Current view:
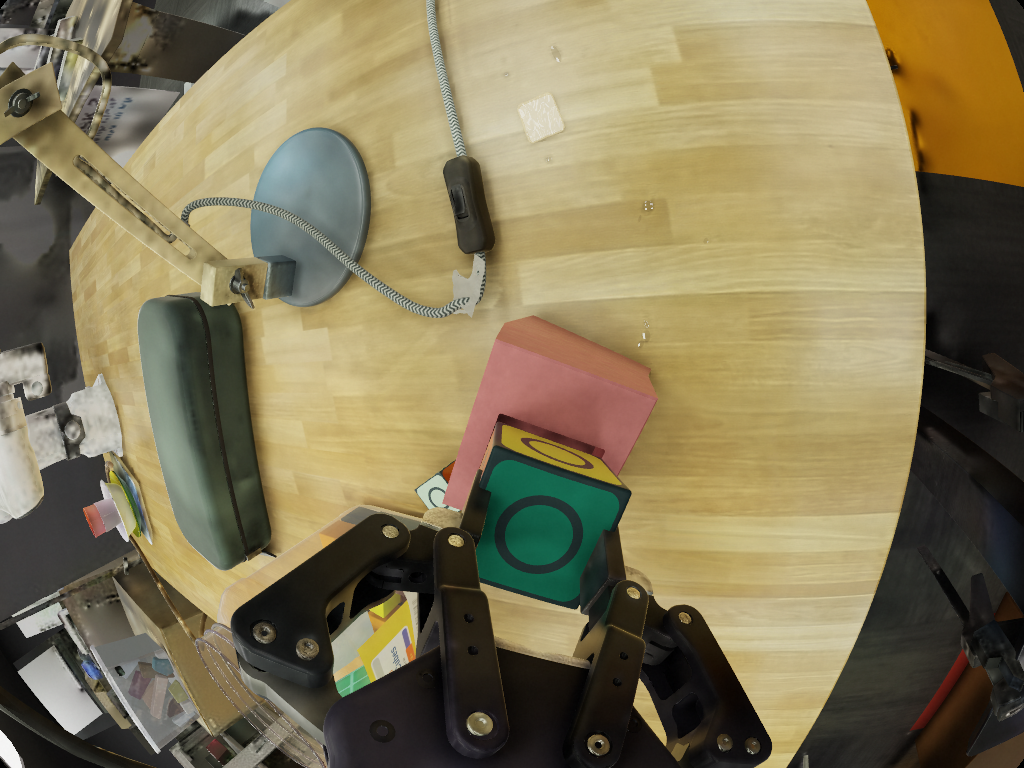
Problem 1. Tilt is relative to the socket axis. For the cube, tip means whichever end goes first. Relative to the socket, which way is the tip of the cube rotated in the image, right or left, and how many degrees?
Left, 6 degrees

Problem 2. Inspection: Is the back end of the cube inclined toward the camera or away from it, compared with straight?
The back end is inclined 19° toward the camera.

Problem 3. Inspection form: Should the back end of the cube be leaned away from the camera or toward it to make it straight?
The back end should be leaned 19° away from the camera.
